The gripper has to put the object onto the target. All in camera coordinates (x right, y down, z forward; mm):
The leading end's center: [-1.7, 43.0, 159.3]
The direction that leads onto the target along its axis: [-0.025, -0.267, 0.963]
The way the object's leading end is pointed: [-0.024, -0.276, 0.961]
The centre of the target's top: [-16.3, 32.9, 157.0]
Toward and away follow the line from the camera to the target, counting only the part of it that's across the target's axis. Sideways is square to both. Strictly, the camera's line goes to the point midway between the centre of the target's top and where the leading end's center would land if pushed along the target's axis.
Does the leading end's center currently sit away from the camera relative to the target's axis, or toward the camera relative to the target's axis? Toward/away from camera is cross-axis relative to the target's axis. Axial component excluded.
Away
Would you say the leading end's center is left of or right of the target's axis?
Right
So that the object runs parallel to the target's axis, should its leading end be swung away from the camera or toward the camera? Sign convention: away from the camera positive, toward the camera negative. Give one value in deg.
1
